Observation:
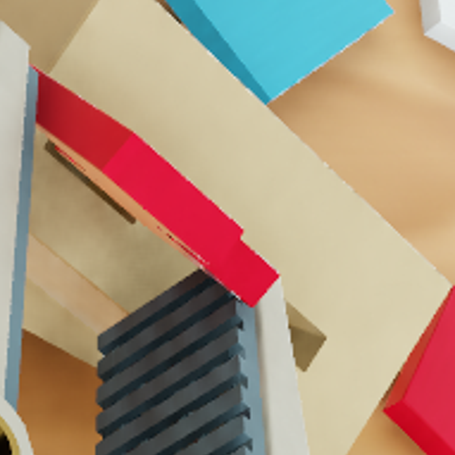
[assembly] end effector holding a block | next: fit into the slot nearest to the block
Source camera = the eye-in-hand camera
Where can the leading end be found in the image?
(112, 171)
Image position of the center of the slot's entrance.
(101, 168)
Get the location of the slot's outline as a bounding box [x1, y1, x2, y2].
[42, 108, 158, 225]
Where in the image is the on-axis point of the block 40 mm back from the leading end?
(262, 281)
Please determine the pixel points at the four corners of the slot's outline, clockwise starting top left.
(69, 108), (158, 187), (133, 225), (42, 147)
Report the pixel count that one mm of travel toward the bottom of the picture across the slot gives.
8.8
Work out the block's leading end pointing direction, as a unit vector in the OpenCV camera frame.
[-0.27, -0.30, 0.92]
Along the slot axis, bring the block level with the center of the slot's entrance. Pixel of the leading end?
(101, 169)
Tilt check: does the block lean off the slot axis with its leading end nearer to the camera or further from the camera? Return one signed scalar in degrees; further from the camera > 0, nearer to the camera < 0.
9.6
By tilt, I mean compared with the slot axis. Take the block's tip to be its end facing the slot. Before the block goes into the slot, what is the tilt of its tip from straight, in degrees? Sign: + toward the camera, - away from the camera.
-9.6°
